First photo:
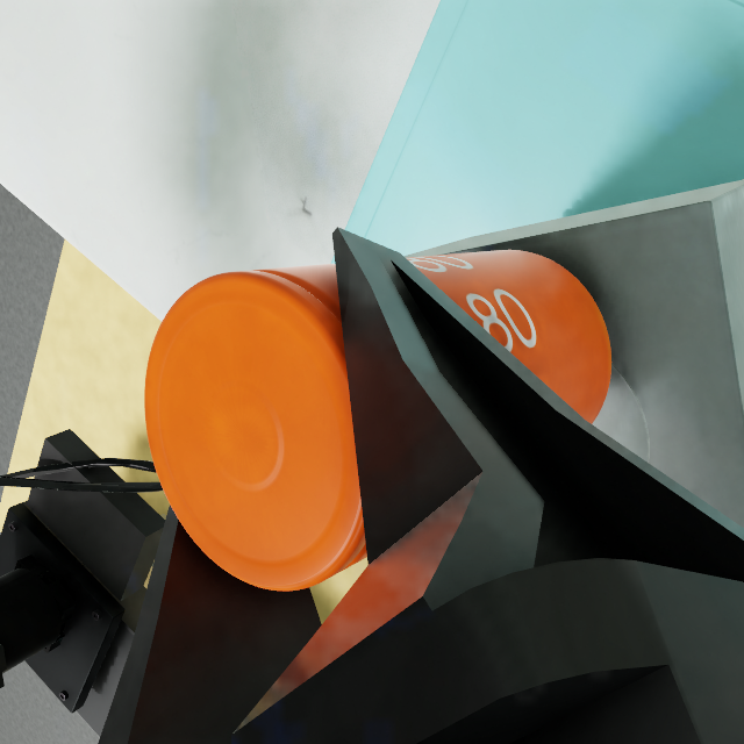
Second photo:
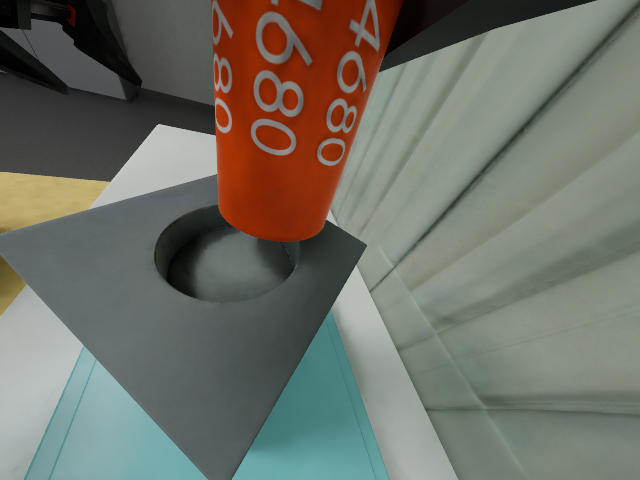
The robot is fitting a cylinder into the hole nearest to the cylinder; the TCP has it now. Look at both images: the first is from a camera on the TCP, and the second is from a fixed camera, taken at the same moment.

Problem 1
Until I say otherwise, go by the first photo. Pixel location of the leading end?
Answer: (510, 355)

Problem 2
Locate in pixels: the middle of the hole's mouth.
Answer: (534, 435)

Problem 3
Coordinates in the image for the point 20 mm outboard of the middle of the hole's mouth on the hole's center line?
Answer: (500, 466)

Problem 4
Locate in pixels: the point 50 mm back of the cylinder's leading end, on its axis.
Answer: (371, 397)

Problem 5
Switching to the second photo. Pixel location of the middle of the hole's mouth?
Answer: (237, 242)

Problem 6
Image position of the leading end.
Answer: (275, 210)

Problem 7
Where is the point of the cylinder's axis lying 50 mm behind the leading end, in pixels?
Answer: (299, 68)

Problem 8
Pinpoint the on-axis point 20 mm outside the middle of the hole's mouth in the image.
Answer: (237, 202)

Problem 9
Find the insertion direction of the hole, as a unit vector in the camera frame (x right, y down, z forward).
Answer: [-0.30, 0.68, 0.67]

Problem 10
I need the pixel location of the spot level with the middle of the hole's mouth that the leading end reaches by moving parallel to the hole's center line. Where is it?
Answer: (273, 222)

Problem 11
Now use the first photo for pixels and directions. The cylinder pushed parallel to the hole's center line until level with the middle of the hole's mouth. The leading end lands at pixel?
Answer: (522, 348)

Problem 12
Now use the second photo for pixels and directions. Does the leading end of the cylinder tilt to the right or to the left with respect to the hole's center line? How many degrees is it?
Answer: 0°

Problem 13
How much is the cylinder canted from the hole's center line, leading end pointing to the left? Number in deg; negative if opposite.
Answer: 0

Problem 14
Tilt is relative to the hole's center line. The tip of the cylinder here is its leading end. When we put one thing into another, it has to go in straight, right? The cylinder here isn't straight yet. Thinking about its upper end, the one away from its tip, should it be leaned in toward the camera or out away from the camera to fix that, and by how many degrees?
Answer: In toward the camera, 8 degrees.

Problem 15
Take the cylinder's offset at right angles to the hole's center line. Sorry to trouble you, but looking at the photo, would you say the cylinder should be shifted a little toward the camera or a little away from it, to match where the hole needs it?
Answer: toward

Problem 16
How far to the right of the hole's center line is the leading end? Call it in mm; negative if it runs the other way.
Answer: 14

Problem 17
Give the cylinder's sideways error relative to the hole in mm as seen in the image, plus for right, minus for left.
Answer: +14 mm

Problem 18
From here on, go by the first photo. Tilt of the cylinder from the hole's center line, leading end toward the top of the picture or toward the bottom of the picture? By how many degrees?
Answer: down, 5°

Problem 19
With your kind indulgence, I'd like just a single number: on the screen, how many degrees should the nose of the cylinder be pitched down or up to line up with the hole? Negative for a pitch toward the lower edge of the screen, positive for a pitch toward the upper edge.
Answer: +5°

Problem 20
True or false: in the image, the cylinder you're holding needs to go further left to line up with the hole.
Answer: False
